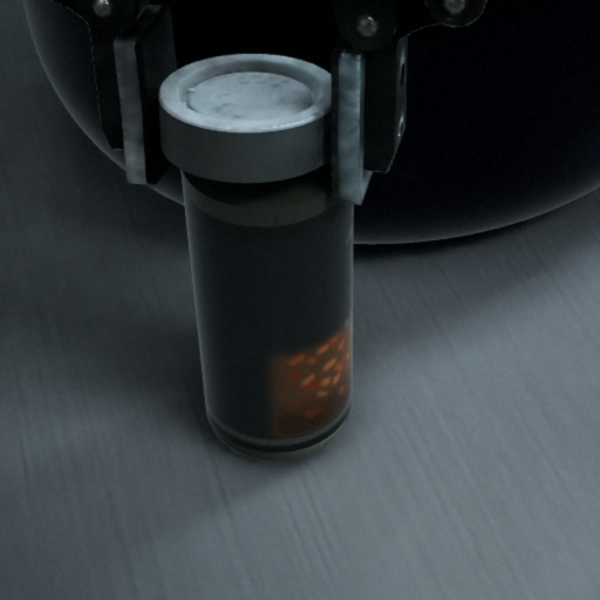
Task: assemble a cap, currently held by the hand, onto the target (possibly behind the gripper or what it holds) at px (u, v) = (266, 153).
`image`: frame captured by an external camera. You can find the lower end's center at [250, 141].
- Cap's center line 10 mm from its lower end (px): [249, 100]
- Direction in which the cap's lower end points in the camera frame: [0.00, 0.84, 0.55]
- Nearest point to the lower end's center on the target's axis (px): [265, 134]
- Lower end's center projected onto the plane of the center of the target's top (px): [251, 159]
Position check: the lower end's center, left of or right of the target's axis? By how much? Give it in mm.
3.6 mm left
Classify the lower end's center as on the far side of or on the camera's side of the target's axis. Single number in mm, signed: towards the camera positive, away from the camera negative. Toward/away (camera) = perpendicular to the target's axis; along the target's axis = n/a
2.2
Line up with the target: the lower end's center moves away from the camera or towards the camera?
Away
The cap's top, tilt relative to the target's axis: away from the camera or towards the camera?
Away
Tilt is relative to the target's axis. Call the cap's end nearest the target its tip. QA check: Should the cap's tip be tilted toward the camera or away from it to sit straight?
The tip should be tilted 10° away from the camera.
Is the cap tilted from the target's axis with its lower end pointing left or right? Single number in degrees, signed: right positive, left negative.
-3
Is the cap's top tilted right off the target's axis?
Yes
